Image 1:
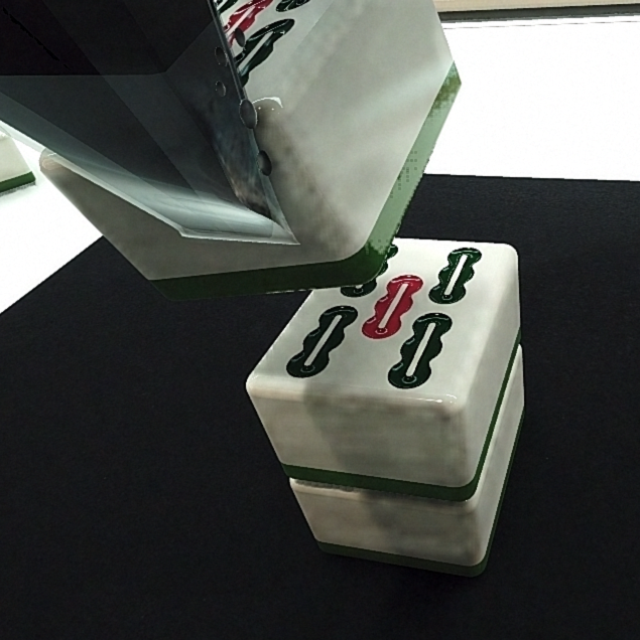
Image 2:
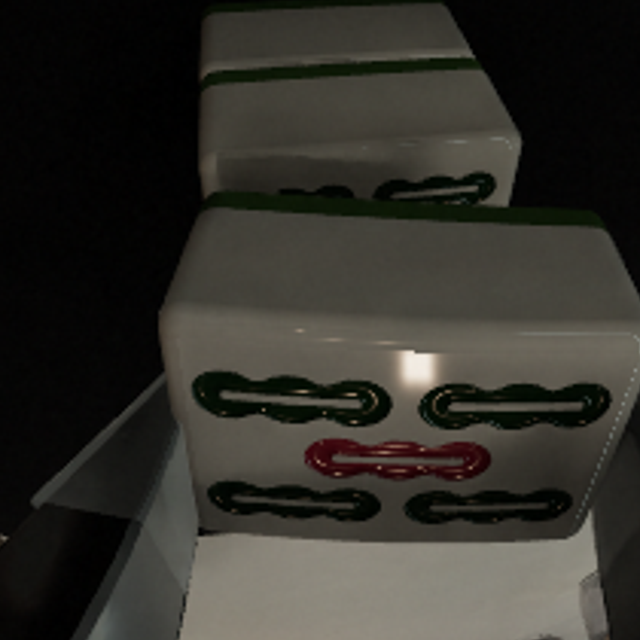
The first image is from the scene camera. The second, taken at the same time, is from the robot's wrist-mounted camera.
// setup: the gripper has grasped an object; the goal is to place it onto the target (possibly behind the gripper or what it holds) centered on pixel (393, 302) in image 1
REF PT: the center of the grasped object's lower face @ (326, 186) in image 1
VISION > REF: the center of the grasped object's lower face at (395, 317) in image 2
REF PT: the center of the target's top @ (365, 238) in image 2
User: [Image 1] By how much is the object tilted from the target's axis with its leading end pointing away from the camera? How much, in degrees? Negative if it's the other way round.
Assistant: +4
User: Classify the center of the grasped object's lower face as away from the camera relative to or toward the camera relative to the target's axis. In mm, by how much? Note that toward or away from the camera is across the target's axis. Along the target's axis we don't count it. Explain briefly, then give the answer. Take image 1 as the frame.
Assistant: Image 1: leading end at (326, 186), target at (393, 302)
Image 2: leading end at (395, 317), target at (365, 238)
Let g be the gap along the axis, d the offset away from image 1's camera, and s the offset to the right in image 1
s ≈ -5.9 mm
In image 1 it looks 17.8 mm out along the axis: 0.83 g + 0.56 d + 0.02 s = 17.8
In image 2 it looks 1.2 mm across the axis (right is positive): 0.96 d + 0.27 s = 1.2
Solving: g = 19.6 mm, d = 2.9 mm
So: 2.9 mm away
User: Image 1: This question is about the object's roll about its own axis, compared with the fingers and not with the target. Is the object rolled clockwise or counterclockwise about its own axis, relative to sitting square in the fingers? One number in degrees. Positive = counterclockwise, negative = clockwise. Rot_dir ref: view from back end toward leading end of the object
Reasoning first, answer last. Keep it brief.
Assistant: Across its leading end, its midline runs from (236, 200) to (429, 170)
Square in the fingers, that would run from (236, 201) to (429, 169)
So it's rolled about 0°
So: 0
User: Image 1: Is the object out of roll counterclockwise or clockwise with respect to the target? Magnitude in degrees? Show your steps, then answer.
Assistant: Across its leading end, its midline runs from (236, 200) to (429, 170)
Matched to the target, that would run from (235, 201) to (430, 169)
So it's rolled about 1° clockwise
So: 1° clockwise
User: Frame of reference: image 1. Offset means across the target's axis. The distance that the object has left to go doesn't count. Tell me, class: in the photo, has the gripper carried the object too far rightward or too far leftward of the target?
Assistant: It has carried it too far leftward.
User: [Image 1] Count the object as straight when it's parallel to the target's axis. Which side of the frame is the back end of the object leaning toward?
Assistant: Left
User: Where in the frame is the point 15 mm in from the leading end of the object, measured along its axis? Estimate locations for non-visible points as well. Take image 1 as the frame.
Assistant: (264, 85)
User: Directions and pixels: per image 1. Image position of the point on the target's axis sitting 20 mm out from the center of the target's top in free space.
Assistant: (369, 185)
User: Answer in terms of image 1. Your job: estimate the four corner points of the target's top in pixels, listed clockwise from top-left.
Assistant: (353, 230), (519, 241), (452, 408), (234, 380)
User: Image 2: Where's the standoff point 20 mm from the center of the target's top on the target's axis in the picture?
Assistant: (394, 351)
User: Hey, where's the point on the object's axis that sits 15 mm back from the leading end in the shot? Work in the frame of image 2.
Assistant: (399, 410)
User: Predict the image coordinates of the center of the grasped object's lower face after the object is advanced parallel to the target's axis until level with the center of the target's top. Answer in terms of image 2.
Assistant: (366, 205)
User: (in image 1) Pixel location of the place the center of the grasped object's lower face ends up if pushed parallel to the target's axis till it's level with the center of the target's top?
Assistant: (355, 300)
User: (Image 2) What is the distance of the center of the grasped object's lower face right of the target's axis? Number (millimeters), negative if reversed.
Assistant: +1.2
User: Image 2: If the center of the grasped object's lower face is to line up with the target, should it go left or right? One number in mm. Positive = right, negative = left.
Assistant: -1.2
